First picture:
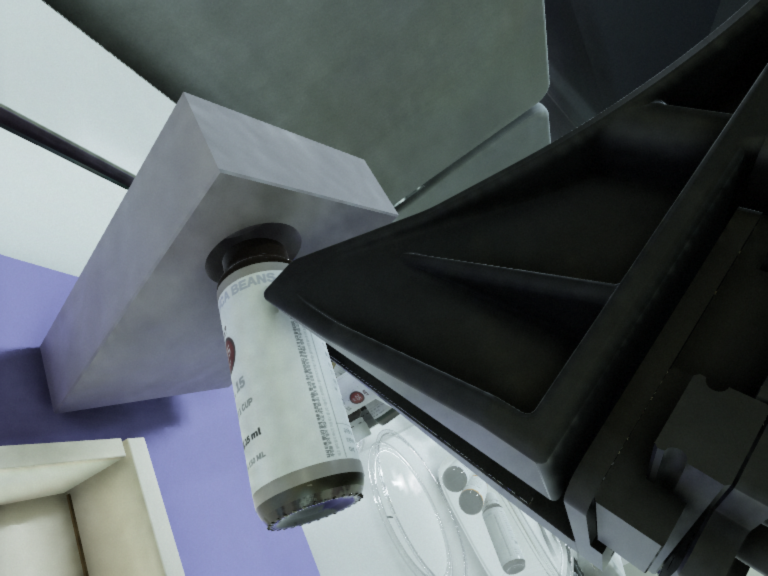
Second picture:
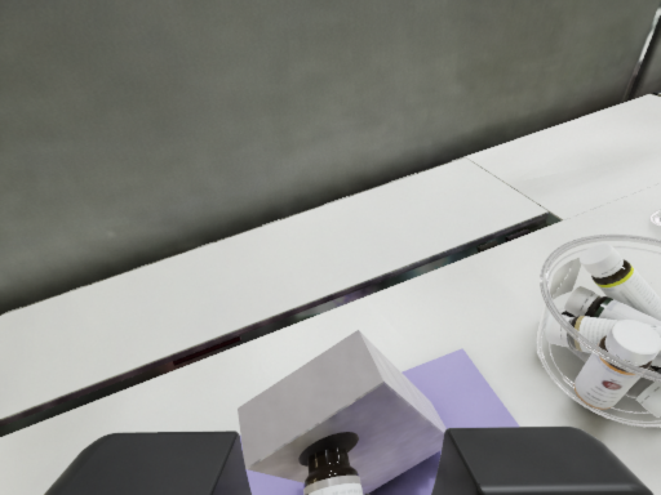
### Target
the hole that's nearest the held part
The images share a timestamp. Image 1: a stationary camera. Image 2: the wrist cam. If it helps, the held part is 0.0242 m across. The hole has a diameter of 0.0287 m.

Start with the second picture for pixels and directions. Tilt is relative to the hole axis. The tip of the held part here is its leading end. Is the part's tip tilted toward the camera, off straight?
Yes.
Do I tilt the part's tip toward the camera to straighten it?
No.
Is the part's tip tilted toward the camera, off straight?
Yes.
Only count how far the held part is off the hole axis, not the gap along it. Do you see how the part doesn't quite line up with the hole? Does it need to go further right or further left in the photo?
It needs to go further right.
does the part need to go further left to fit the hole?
no
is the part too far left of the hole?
yes
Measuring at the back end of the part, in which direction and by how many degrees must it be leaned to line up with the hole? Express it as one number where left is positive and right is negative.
-9°
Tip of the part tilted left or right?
Right
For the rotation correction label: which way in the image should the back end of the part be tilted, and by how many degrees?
Right, 9°
